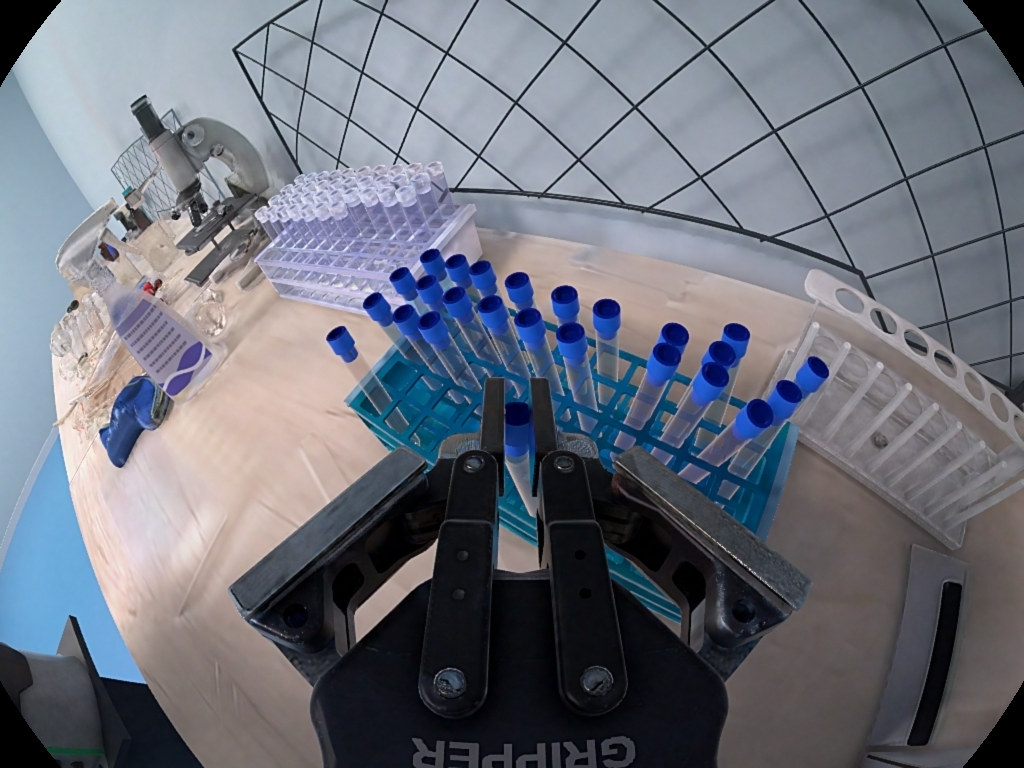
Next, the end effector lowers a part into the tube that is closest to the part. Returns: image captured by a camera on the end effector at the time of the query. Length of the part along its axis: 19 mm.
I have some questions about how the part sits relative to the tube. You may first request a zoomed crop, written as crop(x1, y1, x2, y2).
crop(470, 410, 570, 510)
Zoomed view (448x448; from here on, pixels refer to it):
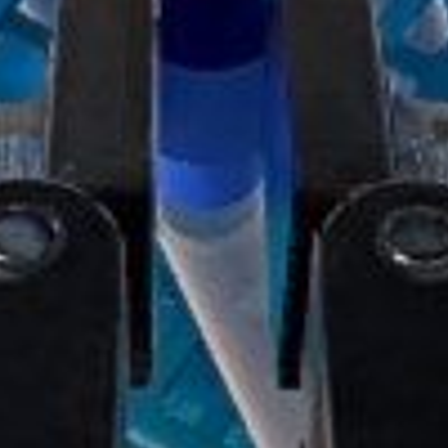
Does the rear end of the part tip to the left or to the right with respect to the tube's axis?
Right
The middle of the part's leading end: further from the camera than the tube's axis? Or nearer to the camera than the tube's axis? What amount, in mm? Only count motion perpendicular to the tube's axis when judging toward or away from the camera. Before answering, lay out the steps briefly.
Bottom at (207, 174), tube at (208, 189)
Gap along the axis ≈ 3.9 mm
Pushed straight in, it lands at (214, 192)
Its miss has a component of 4.7 px nearer to the camera
Scale that way ≈ 9.98 px/mm
Offset = 4.7 / 9.98 = 0.5 mm
=> Nearer, 0.5 mm
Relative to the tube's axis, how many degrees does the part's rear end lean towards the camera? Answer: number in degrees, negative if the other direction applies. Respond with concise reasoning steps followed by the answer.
Bottom at (207, 174)
10 mm back along its center line: (207, 92)
If it were straight, that would be at (187, 122)
The difference has a component of 24.2 px further from the camera
At about 10.48 px/mm, that's 24.2 / 10.48 = 2.3 mm
Its rear end leans asin(2.3 / 10) = 13° that way, so its bottom points nearer to the camera
=> -13
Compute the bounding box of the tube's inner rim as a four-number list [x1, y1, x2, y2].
[154, 140, 263, 240]
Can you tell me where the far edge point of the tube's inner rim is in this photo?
(190, 144)
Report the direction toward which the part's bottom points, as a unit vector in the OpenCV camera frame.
[0.00, 0.79, 0.61]
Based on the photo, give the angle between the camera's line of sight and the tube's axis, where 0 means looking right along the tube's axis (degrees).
27°
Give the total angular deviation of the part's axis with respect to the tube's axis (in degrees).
20°
